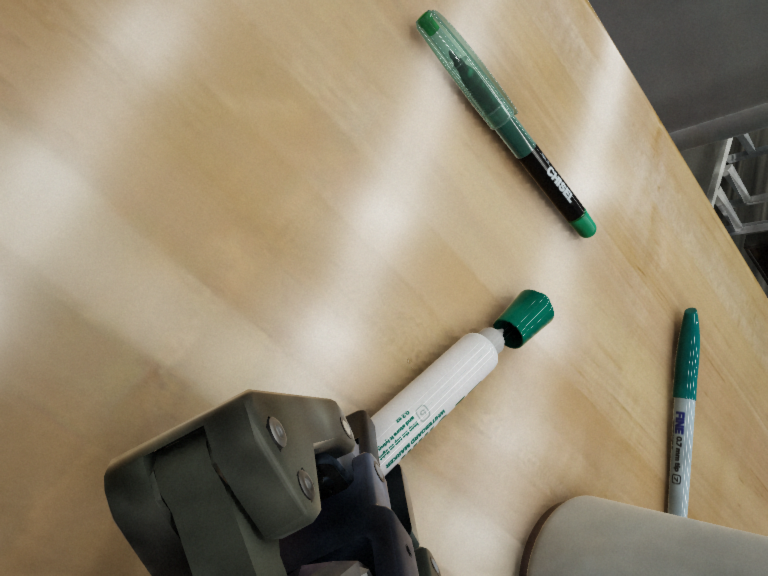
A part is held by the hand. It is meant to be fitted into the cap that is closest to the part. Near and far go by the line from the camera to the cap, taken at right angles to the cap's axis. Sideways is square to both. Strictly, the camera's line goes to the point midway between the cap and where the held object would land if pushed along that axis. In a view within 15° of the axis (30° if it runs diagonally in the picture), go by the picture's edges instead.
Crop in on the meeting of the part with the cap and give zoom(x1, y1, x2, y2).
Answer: zoom(420, 270, 550, 400)
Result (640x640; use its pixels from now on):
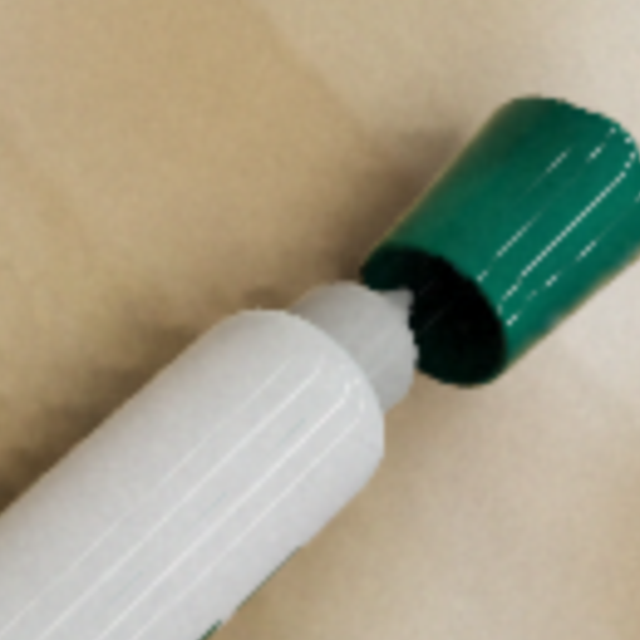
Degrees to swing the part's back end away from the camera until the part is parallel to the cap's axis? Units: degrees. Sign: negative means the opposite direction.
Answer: 1
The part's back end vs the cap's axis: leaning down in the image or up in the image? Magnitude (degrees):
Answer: Up, 1 deg
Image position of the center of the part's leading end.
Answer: (408,293)
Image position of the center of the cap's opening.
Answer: (432,316)
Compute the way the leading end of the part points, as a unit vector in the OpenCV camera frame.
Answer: [0.68, -0.49, 0.54]
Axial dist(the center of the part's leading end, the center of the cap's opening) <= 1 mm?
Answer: Yes
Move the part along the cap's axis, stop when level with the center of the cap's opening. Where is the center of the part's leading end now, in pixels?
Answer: (410,291)
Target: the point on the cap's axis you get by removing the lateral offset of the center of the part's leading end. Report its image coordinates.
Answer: (430,318)
